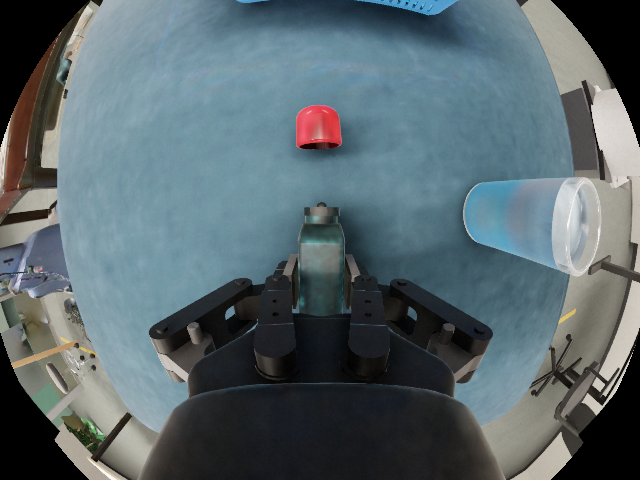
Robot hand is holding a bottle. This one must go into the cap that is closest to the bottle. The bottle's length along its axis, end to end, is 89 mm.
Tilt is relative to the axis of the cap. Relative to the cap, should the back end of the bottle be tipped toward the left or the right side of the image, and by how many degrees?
Toward the right side, 3 degrees

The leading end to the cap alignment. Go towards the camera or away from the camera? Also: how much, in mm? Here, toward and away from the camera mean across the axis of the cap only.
Hard to tell from this view: somewhere between 14.0 mm towards and 1.0 mm away. A closer look or another angle would help.

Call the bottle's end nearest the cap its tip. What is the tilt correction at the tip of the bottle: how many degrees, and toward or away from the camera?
7° toward the camera

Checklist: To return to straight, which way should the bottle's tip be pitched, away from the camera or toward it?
The tip should be pitched 7° toward the camera.

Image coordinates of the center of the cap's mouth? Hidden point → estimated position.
(319,146)

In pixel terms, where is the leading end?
(321,201)

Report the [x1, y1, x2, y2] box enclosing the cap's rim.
[299, 142, 338, 149]

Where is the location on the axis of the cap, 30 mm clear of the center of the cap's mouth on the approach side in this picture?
(321,193)

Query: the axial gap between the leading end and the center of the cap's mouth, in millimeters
35.6

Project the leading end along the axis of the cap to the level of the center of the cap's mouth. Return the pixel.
(318,146)
